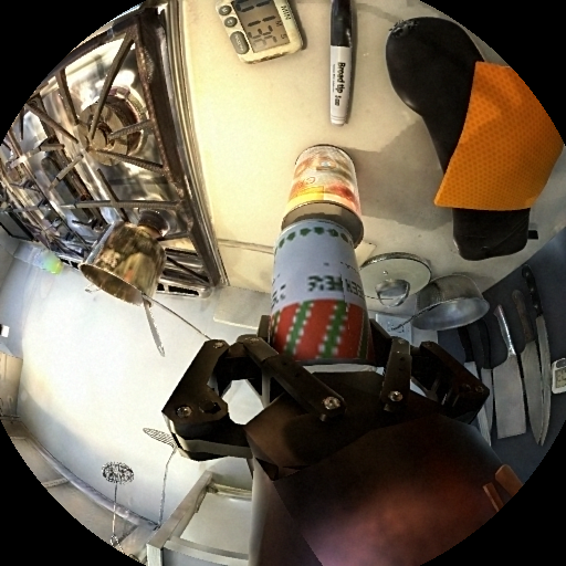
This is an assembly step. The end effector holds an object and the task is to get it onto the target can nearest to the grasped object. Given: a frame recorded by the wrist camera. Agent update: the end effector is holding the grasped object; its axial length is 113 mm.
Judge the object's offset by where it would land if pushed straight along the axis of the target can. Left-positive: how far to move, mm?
-7 mm
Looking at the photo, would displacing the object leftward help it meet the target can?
No
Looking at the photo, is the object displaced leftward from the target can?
Yes
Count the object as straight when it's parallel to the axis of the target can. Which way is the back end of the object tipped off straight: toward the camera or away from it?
The back end is tipped toward the camera.
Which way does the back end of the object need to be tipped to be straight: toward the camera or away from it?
The back end needs to be tipped away from the camera.
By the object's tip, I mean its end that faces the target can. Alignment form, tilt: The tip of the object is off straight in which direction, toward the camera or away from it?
The tip is off straight by 6.0° away from the camera.
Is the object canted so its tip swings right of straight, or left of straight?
Left
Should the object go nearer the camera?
Yes
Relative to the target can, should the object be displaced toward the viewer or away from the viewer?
Toward the viewer
